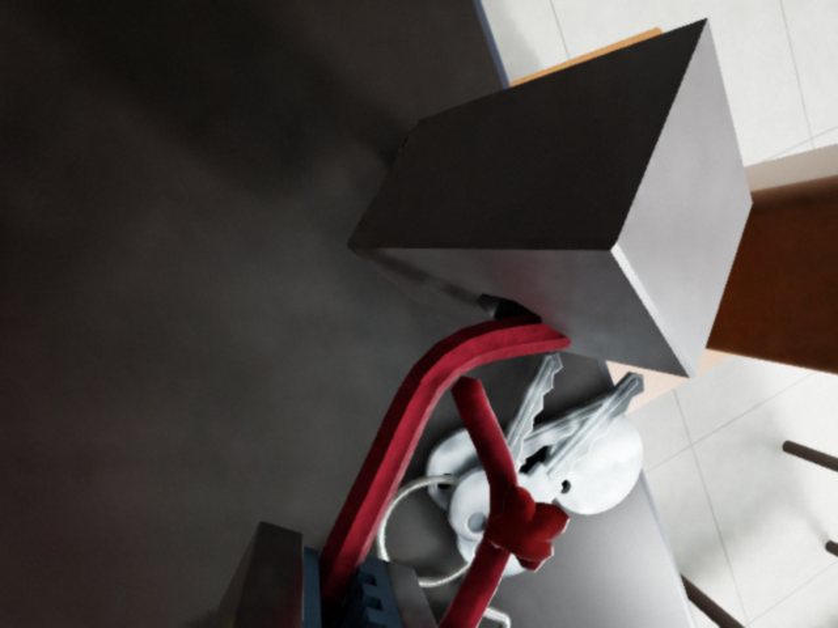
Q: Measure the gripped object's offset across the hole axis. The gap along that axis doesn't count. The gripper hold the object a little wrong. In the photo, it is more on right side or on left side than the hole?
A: Left side
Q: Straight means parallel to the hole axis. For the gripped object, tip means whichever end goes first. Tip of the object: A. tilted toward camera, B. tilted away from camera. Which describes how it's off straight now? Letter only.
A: A
